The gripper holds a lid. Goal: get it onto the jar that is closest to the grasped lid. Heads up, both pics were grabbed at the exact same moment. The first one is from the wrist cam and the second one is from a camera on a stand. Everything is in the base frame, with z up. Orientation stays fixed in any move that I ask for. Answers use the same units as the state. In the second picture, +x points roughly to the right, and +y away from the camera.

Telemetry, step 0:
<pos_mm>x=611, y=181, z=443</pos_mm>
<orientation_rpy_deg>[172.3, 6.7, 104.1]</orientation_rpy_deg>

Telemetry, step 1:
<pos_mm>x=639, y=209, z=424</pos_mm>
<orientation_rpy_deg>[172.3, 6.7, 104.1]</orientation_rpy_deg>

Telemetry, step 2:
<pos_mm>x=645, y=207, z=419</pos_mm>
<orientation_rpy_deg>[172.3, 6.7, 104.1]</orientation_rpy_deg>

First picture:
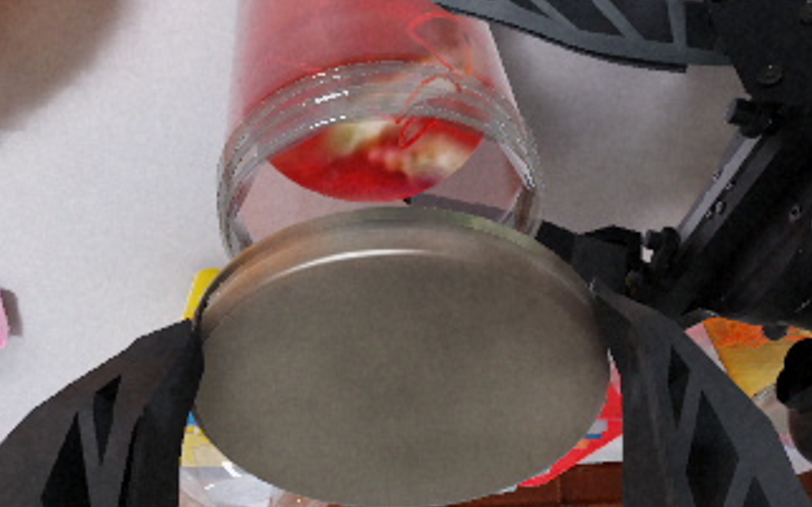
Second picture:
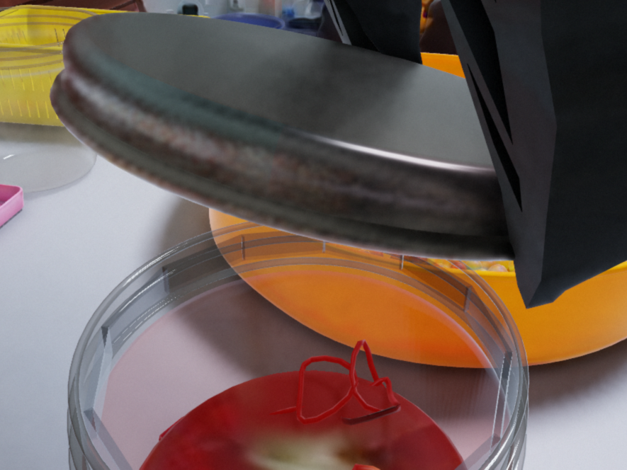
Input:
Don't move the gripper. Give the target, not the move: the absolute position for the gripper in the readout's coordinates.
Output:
x=645, y=207, z=419
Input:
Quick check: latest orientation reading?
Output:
[172.3, 6.7, 104.1]
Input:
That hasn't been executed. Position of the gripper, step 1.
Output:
x=639, y=209, z=424
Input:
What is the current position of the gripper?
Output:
x=645, y=207, z=419
